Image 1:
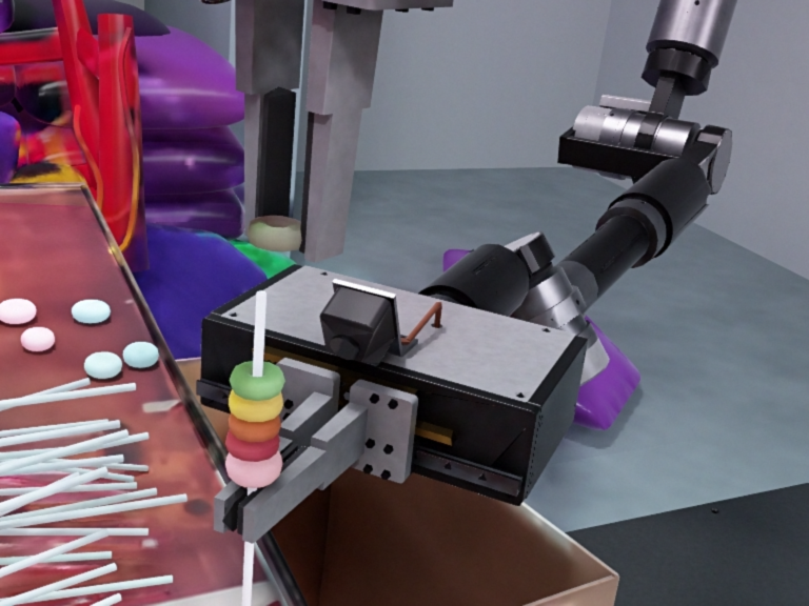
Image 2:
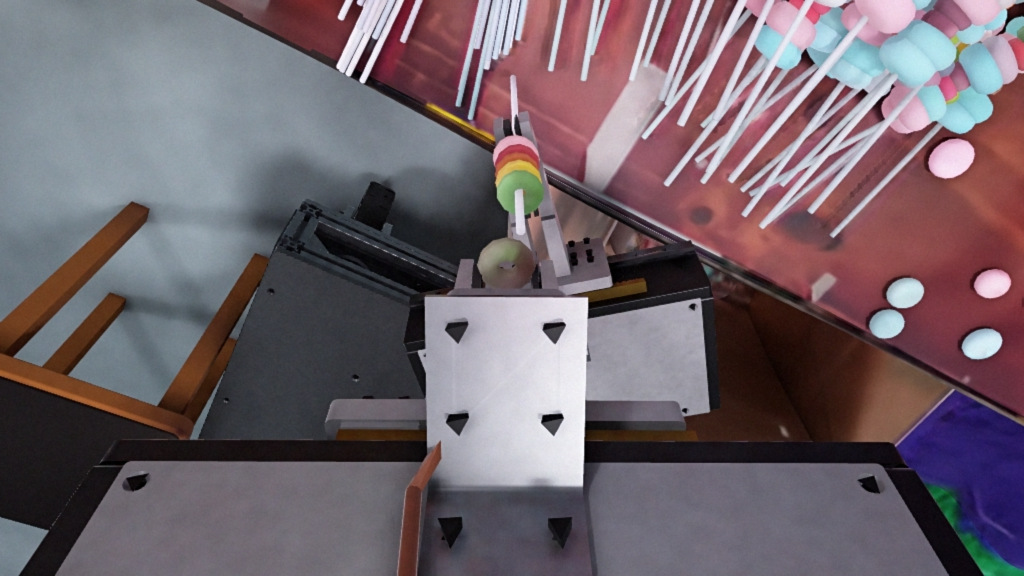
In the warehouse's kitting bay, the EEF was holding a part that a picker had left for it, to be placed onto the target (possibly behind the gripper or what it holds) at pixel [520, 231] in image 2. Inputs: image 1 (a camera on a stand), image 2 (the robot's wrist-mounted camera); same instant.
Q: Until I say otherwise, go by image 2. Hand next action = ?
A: Shift the part 4.6 mm right. Then guide it straight on.
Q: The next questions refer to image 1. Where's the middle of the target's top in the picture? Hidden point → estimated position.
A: (261, 292)
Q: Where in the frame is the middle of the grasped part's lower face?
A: (276, 245)
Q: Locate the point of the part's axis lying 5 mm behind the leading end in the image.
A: (277, 229)
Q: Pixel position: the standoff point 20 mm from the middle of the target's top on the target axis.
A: (265, 233)
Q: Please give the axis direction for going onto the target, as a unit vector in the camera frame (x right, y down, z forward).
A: [-0.11, 0.92, 0.39]
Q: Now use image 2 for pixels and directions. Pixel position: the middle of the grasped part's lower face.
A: (506, 258)
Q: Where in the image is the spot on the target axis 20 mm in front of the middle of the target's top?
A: (521, 262)
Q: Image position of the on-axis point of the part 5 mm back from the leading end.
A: (506, 267)
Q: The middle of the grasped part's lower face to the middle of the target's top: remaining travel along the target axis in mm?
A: 17.3 mm
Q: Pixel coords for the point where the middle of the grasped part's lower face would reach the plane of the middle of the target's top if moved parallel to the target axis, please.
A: (507, 232)
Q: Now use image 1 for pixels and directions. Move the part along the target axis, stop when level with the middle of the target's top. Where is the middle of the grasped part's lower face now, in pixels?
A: (273, 296)
